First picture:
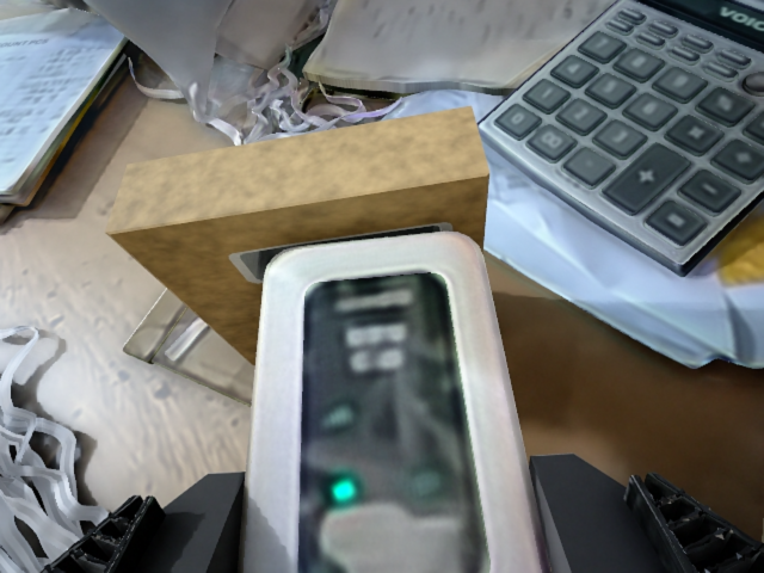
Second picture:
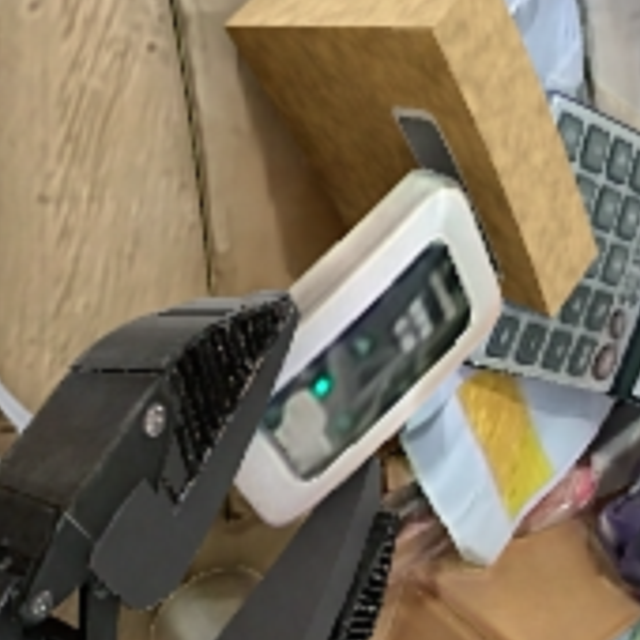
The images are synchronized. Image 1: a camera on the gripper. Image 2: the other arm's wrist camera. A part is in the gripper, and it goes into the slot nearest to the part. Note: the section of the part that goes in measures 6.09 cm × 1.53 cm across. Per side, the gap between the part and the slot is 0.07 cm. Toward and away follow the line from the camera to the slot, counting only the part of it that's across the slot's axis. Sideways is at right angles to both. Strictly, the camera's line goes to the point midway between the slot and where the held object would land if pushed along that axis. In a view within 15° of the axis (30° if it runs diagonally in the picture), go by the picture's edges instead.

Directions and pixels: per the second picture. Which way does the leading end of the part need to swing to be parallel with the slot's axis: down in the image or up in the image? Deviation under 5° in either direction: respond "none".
none

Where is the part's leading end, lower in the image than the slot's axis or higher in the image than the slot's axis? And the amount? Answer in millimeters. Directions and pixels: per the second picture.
Lower, 11.5 mm

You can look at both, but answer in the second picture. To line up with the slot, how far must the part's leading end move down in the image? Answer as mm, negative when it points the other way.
-11.5

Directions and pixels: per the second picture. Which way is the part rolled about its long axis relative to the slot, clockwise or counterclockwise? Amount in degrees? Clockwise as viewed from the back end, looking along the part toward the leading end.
Clockwise, 2°

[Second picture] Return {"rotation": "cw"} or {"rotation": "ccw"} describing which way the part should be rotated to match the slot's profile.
{"rotation": "ccw"}

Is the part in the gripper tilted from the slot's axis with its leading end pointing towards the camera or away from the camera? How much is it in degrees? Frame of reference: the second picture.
Towards, 1°

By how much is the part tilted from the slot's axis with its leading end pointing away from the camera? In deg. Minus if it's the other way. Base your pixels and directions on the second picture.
-1
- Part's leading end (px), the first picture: [372, 248]
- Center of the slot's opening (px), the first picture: [343, 254]
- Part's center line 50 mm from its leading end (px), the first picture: [382, 423]
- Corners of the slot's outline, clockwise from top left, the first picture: [237, 253], [442, 223], [444, 255], [258, 282]
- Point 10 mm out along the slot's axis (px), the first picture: [344, 282]
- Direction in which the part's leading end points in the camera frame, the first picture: [-0.06, -0.88, 0.48]
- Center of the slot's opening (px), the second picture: [453, 198]
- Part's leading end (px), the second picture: [470, 235]
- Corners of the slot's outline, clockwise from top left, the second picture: [394, 114], [434, 120], [502, 276], [466, 263]
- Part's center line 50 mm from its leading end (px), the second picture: [354, 356]
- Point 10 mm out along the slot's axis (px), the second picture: [433, 222]
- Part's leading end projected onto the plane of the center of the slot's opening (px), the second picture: [478, 226]
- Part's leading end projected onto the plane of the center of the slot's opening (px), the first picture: [371, 238]
